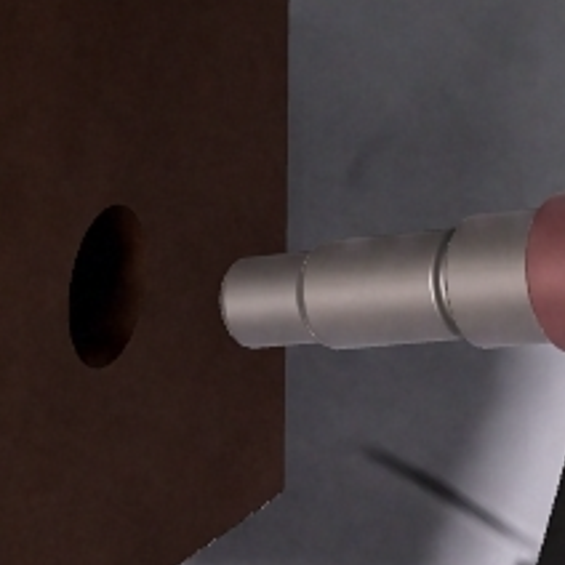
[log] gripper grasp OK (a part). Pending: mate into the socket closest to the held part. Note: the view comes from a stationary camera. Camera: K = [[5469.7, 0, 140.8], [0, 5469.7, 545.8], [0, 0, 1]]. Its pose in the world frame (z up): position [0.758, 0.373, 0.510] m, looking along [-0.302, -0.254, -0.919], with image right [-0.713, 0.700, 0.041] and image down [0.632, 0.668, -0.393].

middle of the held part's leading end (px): (240, 303)
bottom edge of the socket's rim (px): (94, 369)
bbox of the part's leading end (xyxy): [214, 258, 266, 348]
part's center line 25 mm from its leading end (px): (484, 281)
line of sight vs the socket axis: 63 degrees
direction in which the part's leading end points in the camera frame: [-0.81, 0.05, 0.59]
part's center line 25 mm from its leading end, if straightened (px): (504, 348)
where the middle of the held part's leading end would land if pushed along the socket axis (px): (95, 278)
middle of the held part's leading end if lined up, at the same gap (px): (252, 311)

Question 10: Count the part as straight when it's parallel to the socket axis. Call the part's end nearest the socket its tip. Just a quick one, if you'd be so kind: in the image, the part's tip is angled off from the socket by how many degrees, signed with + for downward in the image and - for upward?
+12°

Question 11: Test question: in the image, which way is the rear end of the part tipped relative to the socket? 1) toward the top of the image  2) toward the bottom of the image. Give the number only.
1

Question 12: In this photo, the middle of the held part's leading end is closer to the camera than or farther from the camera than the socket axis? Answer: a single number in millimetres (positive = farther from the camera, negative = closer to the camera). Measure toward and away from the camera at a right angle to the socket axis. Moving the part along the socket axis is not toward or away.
-2.7

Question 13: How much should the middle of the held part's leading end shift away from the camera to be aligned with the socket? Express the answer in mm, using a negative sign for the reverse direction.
2.7

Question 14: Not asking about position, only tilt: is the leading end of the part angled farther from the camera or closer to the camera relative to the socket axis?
farther

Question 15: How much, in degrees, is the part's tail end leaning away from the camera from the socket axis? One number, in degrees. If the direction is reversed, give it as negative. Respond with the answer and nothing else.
-10

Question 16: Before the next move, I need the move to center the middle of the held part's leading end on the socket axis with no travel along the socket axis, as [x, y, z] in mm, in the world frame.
[-1.2, 0.5, -2.5]

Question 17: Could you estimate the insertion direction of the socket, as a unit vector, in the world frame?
[0.39, -0.84, -0.37]

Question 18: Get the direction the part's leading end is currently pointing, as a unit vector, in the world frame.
[0.43, -0.68, -0.59]

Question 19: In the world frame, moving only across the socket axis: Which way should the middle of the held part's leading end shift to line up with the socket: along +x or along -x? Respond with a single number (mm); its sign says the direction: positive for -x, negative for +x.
1.2
